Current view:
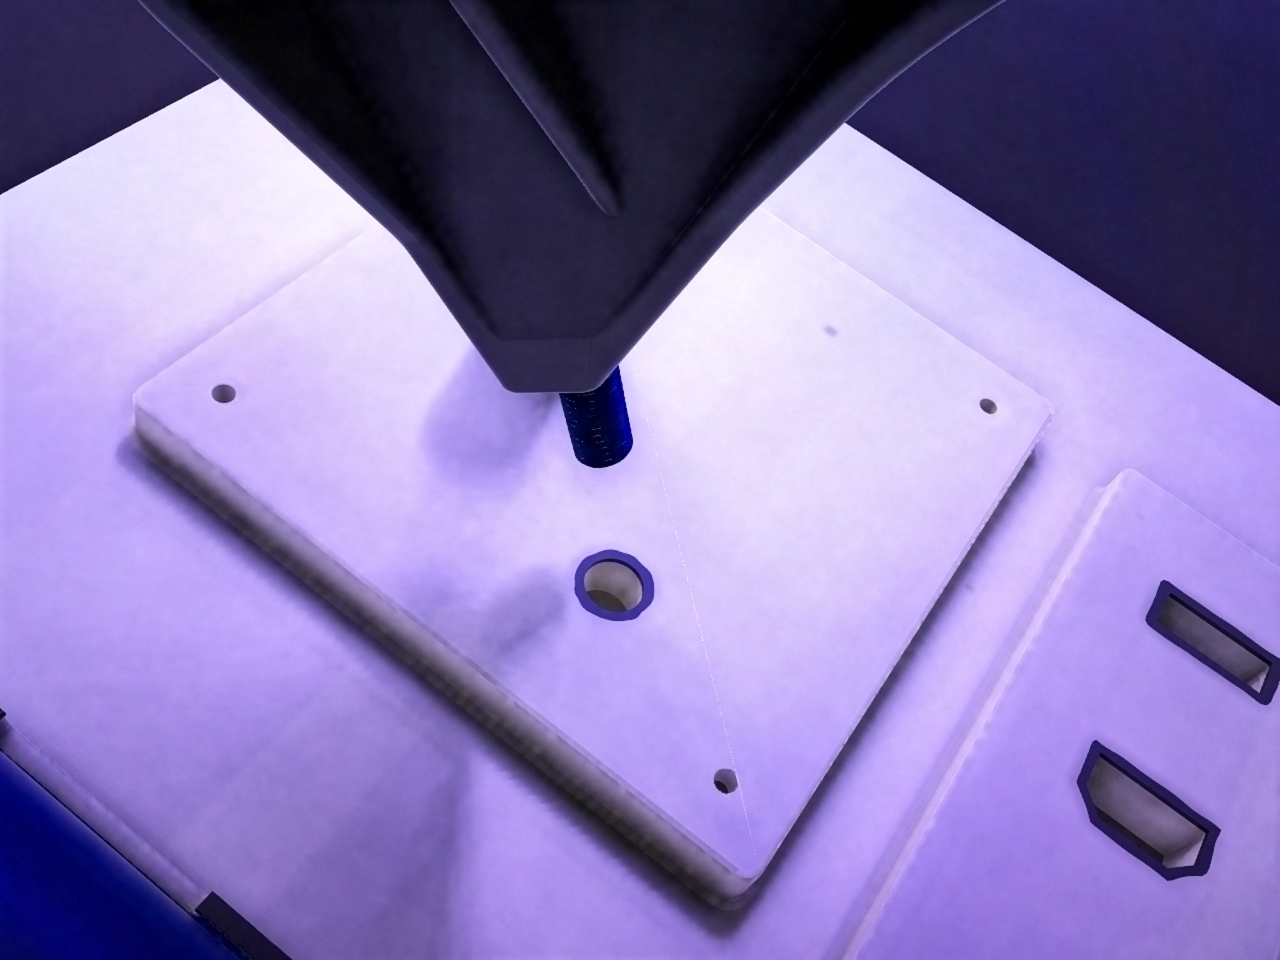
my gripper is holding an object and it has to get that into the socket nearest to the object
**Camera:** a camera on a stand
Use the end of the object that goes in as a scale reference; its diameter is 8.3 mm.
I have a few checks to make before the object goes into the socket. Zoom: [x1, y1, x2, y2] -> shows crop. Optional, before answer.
[410, 330, 730, 650]
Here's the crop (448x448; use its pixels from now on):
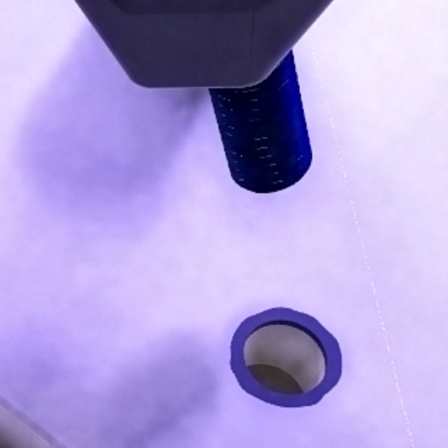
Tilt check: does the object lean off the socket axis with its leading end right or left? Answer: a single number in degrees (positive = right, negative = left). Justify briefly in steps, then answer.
Leading end at (271, 163)
10 mm back along its center line: (255, 91)
If it were straight, that would be at (295, 100)
The difference has a component of 40.3 px left
At about 10.86 px/mm, that's 40.3 / 10.86 = 3.7 mm
Its back end leans asin(3.7 / 10) = 22° that way, so its leading end points right
Final answer: 22
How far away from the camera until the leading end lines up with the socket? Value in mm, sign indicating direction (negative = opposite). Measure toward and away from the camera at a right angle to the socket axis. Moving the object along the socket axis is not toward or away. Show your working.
Leading end at (271, 163), socket at (285, 356)
Gap along the axis ≈ 18.9 mm
Pushed straight in, it lands at (230, 268)
Its miss has a component of 59.8 px away from the camera
Scale that way ≈ 8.01 px/mm
Offset = 59.8 / 8.01 = 7.5 mm
Final answer: -7.5
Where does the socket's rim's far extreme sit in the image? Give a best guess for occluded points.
(299, 323)
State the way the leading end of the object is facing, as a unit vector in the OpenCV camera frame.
[0.12, 0.64, 0.76]
